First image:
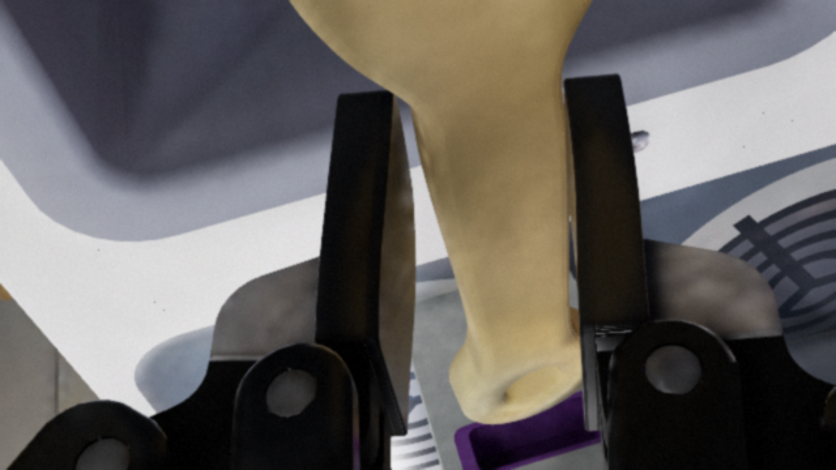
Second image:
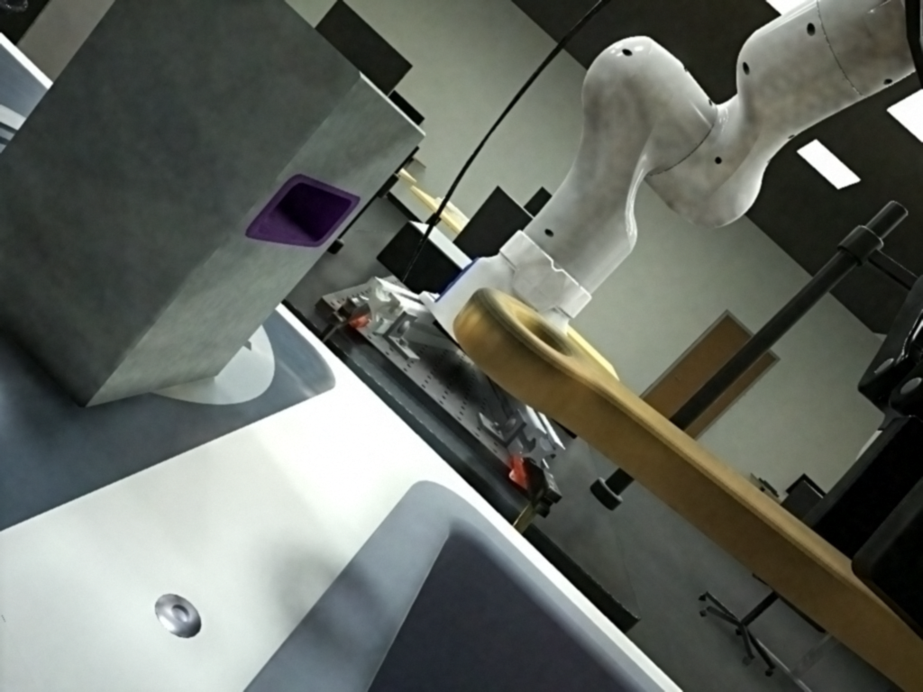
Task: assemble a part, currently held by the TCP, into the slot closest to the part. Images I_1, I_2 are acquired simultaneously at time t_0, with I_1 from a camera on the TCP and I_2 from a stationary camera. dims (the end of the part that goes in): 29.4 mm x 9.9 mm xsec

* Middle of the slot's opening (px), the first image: (536, 432)
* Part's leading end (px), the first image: (529, 396)
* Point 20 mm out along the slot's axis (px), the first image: (530, 390)
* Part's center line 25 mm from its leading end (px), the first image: (521, 340)
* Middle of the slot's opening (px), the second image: (308, 215)
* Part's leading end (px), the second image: (465, 303)
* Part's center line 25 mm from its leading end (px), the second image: (571, 388)
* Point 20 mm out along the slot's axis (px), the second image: (385, 288)
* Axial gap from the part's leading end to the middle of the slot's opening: 33 mm
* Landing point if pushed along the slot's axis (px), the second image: (340, 184)
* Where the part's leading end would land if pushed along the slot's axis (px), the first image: (538, 465)
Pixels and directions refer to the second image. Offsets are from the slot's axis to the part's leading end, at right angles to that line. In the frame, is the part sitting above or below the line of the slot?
Above
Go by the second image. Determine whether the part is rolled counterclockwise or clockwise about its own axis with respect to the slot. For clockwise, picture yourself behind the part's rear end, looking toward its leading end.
Counterclockwise
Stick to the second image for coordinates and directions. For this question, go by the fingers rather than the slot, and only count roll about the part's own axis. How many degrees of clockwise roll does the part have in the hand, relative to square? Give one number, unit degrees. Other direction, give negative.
-21
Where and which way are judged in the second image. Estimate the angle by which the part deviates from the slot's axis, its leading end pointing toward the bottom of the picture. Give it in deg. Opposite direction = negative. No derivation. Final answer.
5
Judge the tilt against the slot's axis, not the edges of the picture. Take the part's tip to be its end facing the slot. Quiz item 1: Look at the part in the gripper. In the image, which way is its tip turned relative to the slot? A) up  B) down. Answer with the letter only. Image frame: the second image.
B
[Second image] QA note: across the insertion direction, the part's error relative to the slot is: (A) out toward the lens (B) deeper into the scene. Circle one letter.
B
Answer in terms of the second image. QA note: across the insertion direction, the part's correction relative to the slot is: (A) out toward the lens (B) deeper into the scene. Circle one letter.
A
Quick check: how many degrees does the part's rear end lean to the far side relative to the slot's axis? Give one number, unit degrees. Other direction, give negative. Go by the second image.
1
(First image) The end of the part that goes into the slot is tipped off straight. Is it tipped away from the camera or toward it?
away
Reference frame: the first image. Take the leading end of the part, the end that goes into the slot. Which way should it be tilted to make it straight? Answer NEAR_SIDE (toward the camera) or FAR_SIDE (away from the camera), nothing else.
NEAR_SIDE
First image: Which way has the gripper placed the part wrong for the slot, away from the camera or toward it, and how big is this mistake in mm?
Toward the camera, 8 mm.
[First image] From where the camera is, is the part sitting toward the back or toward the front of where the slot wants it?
front
